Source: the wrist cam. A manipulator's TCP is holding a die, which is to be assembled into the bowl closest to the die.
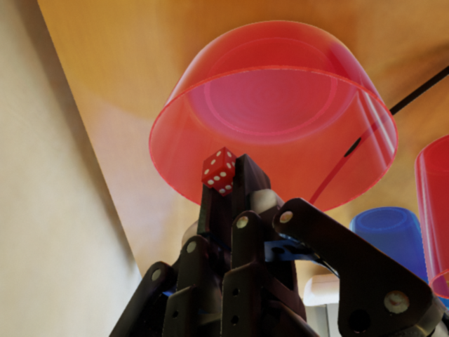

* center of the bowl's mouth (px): (268, 160)
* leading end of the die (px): (223, 161)
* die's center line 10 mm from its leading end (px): (223, 176)
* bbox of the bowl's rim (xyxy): [150, 67, 395, 216]
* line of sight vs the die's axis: 42 degrees
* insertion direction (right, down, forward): [0.04, -0.82, 0.57]
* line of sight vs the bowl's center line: 54 degrees
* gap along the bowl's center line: 6 mm
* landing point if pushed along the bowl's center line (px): (224, 152)
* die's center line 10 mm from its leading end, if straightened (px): (222, 179)
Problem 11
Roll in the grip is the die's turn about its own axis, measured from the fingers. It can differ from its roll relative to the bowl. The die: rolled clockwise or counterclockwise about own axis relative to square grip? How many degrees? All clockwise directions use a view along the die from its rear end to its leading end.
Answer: counterclockwise, 5 degrees
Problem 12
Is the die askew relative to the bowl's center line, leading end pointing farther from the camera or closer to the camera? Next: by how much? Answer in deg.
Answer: farther, 12 degrees
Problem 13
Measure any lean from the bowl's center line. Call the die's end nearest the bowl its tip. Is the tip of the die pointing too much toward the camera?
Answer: No
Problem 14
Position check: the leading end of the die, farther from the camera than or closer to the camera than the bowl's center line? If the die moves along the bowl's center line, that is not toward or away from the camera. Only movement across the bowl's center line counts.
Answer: closer
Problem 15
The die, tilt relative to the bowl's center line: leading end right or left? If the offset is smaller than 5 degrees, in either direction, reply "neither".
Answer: neither
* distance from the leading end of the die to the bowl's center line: 23 mm
